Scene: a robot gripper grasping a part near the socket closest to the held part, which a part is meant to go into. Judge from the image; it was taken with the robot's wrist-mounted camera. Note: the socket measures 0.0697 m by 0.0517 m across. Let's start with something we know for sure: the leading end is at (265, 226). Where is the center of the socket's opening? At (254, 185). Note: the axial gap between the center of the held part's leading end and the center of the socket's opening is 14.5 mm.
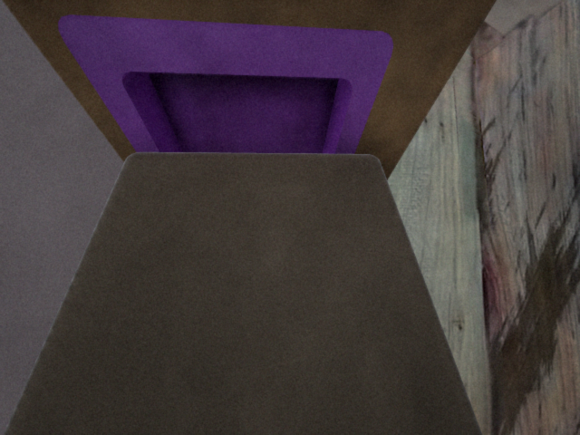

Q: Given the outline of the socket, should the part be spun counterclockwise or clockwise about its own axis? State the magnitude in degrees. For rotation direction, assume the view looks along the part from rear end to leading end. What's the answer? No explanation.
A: counterclockwise, 1 deg

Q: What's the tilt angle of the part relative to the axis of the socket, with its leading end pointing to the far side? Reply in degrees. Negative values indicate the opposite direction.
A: -5

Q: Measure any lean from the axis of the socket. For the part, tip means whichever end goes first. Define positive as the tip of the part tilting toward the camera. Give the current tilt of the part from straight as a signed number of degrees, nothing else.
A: 5

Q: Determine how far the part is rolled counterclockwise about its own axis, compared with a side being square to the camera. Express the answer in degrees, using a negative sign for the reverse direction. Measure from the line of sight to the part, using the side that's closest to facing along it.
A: 2

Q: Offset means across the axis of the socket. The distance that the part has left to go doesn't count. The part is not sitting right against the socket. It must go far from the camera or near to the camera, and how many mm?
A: Near to the camera, by 4.2 mm.

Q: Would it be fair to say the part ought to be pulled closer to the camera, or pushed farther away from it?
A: pulled

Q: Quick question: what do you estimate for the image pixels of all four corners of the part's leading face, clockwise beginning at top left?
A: (126, 146), (379, 149), (318, 257), (213, 261)

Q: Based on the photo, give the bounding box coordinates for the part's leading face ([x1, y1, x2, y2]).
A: [126, 146, 379, 261]

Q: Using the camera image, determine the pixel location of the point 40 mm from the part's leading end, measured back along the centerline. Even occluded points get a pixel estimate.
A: (265, 374)

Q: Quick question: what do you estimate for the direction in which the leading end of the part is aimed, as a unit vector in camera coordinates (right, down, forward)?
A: [-0.06, -0.87, 0.49]

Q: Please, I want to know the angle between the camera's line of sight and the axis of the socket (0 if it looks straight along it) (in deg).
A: 47 deg

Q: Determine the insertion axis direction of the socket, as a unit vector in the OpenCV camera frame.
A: [-0.07, -0.82, 0.57]

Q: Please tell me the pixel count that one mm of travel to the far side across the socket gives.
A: 2.0

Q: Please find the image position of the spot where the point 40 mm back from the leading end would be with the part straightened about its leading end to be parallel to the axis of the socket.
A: (265, 376)

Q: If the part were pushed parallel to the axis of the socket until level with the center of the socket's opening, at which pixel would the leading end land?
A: (264, 194)

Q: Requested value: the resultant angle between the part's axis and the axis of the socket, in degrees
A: 5 deg
